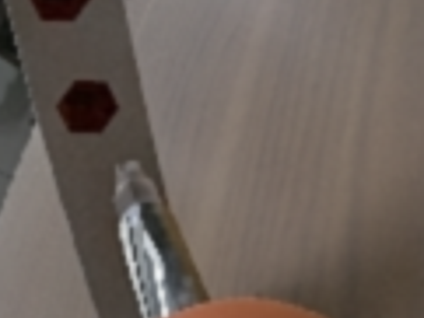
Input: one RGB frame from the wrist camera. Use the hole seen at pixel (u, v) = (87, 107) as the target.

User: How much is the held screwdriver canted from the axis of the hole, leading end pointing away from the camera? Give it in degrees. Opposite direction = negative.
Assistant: 1

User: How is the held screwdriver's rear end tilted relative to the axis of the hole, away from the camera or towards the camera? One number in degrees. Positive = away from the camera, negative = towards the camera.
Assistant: -1

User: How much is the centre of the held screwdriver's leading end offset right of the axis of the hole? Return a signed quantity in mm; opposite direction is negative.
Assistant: 3.7

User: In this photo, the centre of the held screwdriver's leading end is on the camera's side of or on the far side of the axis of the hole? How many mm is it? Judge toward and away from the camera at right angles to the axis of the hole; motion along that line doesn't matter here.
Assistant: far side, 7.9 mm
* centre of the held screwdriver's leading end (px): (126, 167)
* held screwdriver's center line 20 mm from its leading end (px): (143, 214)
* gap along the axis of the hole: 12.9 mm
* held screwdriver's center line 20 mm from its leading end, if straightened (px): (142, 217)
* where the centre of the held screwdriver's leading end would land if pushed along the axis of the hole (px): (118, 140)
